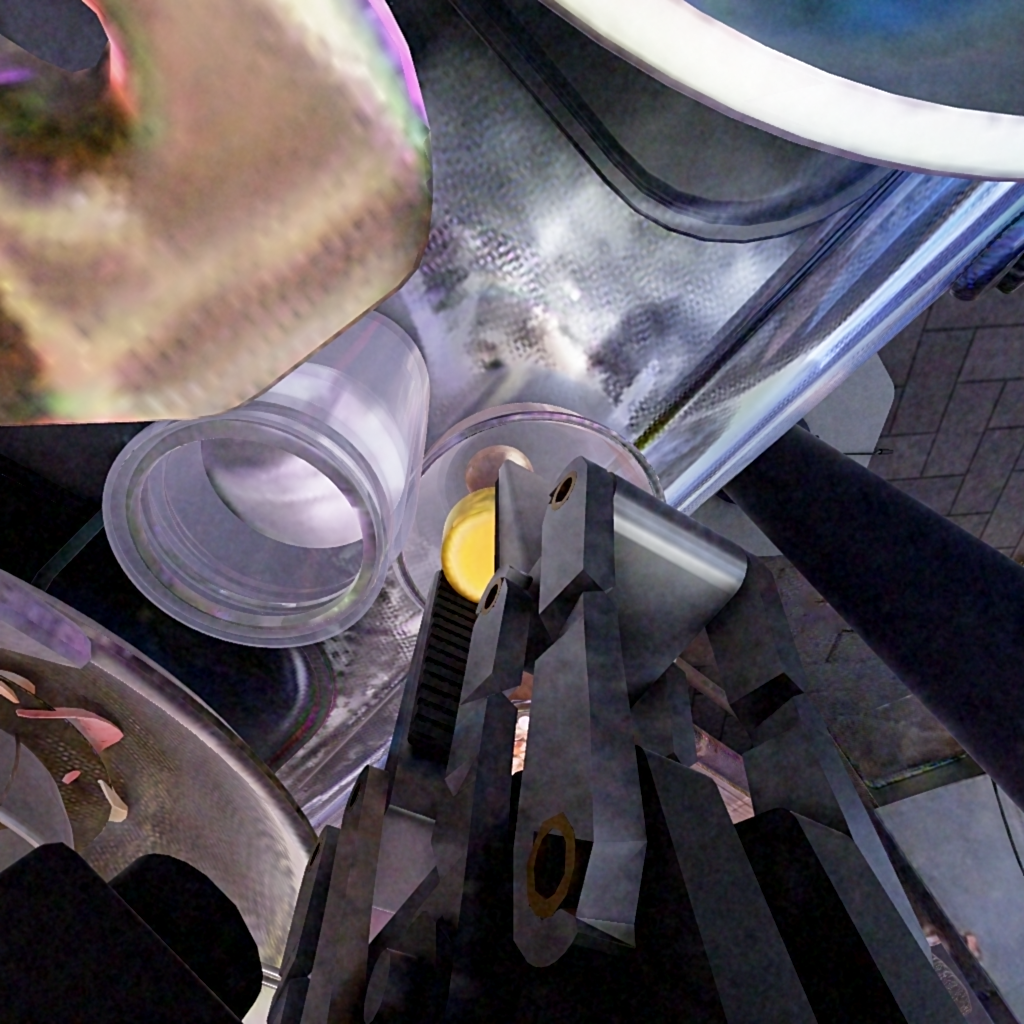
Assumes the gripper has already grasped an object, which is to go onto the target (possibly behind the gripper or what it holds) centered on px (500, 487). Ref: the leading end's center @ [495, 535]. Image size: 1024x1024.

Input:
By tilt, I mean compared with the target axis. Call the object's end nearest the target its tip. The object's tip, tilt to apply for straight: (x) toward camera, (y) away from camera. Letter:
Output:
x

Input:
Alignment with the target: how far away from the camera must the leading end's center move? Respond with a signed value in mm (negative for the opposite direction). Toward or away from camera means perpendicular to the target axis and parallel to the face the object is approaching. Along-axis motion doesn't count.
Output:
0.0

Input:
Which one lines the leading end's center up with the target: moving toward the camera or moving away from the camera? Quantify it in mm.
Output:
0.0 mm
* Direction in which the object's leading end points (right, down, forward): [-0.08, -0.44, 0.90]
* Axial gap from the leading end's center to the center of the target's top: 31.7 mm
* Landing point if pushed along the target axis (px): [492, 487]
